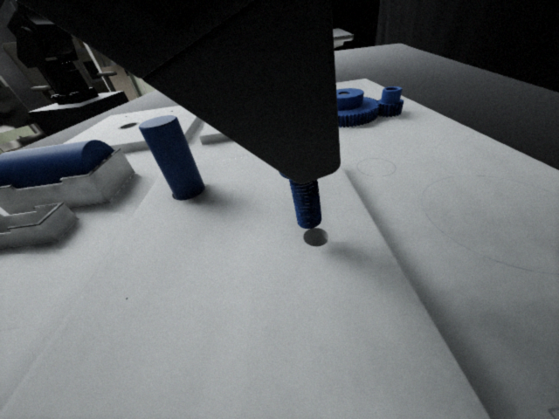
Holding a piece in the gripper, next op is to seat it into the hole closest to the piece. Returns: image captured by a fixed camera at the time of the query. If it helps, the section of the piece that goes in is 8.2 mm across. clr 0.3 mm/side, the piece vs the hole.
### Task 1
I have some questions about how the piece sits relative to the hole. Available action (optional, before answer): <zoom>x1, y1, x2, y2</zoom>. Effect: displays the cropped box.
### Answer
<zoom>270, 170, 370, 270</zoom>
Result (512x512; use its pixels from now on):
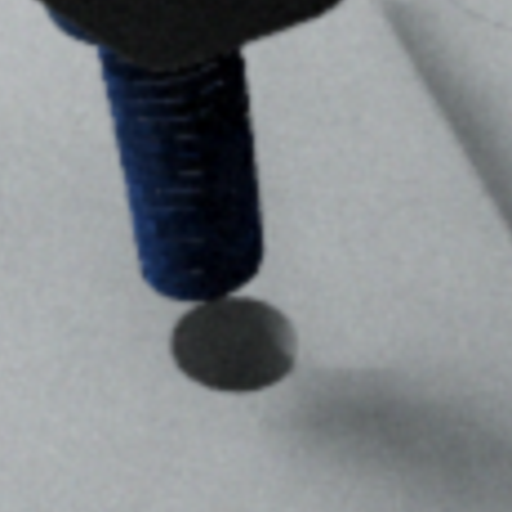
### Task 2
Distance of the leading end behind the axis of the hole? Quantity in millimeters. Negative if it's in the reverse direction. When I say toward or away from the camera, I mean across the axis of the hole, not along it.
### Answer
-1.3
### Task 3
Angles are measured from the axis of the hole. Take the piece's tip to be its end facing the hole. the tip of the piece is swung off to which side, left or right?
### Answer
right
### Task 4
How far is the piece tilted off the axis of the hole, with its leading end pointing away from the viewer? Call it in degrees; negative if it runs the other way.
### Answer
0
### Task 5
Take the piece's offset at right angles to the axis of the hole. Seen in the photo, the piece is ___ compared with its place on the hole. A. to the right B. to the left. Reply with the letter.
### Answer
B
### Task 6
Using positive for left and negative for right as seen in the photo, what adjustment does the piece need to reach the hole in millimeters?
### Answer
-2.1 mm
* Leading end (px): (202, 259)
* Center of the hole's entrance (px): (235, 341)
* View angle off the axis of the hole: 43°
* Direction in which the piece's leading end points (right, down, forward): [0.19, 0.76, 0.62]
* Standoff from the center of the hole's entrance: 9.3 mm
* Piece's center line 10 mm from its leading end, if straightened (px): (197, 138)
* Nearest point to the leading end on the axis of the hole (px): (234, 246)
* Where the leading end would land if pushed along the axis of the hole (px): (205, 355)
